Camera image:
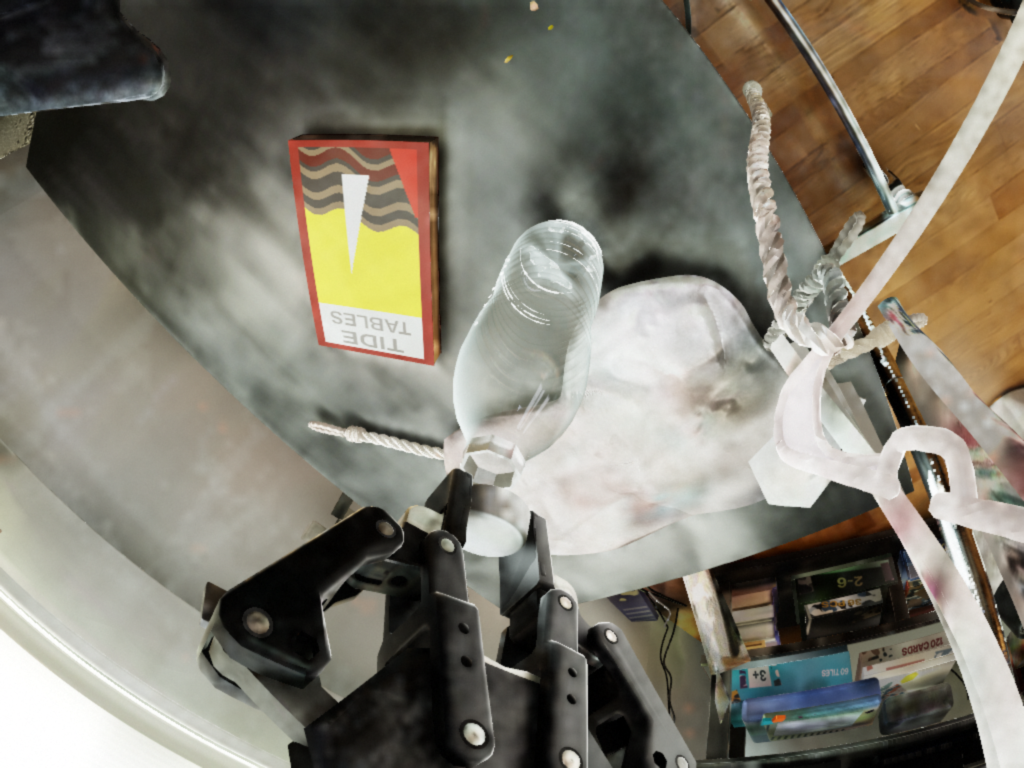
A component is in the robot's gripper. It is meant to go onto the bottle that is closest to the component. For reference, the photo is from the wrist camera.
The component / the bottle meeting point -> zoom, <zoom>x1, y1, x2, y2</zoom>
<zoom>430, 440, 570, 580</zoom>
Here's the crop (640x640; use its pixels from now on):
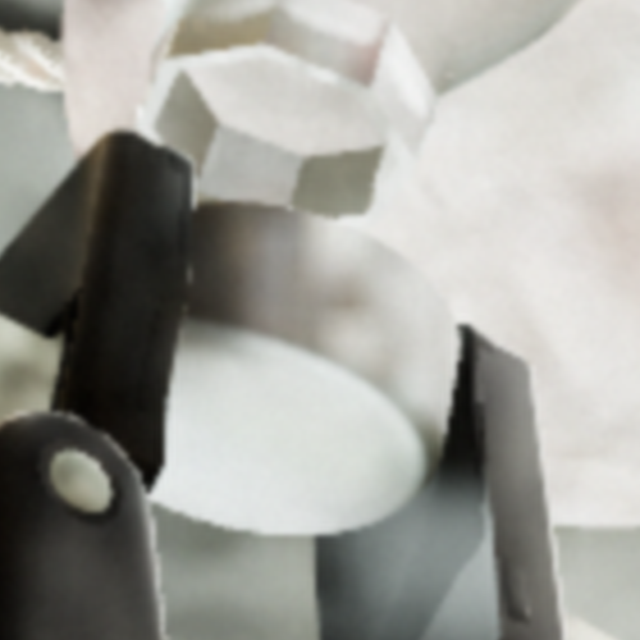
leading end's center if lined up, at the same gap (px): (214, 315)
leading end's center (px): (275, 318)
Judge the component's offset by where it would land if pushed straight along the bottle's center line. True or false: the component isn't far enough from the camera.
True
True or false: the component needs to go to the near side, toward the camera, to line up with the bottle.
False
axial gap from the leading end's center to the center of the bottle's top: 19 mm
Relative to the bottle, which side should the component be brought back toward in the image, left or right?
Left
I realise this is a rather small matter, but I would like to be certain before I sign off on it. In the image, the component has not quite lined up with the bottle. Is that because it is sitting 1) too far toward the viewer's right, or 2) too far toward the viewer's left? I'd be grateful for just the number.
1
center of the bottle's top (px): (273, 144)
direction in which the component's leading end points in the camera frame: [0.16, -0.63, 0.76]
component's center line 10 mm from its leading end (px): (250, 420)
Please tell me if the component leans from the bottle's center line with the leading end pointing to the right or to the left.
left
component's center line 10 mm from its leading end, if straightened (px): (243, 418)
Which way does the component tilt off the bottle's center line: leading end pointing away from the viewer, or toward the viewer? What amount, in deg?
0 degrees
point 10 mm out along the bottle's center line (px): (243, 232)
